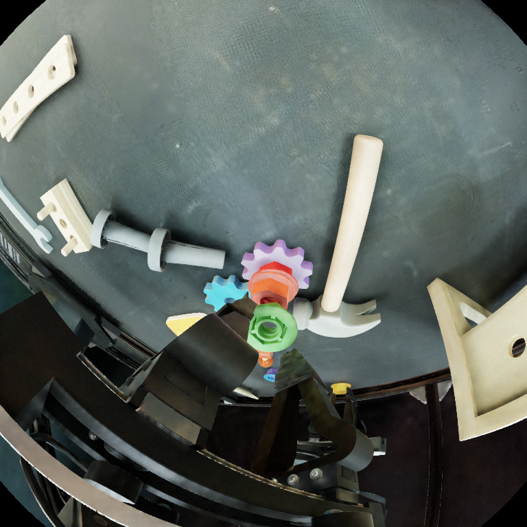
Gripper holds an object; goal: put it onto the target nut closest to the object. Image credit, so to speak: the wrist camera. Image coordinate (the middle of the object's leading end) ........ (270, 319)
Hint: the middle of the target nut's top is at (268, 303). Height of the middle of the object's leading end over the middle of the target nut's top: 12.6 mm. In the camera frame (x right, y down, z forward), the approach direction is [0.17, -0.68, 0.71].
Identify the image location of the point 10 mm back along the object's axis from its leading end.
(268, 328)
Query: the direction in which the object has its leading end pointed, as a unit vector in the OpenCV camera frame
[0.11, -0.33, 0.94]
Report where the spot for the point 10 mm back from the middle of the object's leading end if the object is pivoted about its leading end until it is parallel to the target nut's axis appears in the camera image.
(267, 332)
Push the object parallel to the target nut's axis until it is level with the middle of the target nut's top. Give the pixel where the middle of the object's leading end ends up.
(273, 304)
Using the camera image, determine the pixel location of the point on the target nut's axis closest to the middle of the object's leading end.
(265, 318)
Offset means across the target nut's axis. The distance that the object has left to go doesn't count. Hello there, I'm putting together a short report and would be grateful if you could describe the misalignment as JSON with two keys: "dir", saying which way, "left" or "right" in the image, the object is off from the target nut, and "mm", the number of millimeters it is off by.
{"dir": "right", "mm": 3.0}
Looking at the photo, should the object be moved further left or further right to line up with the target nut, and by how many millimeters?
Further left, 3.0 mm
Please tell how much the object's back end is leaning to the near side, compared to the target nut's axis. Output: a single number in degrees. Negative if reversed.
25
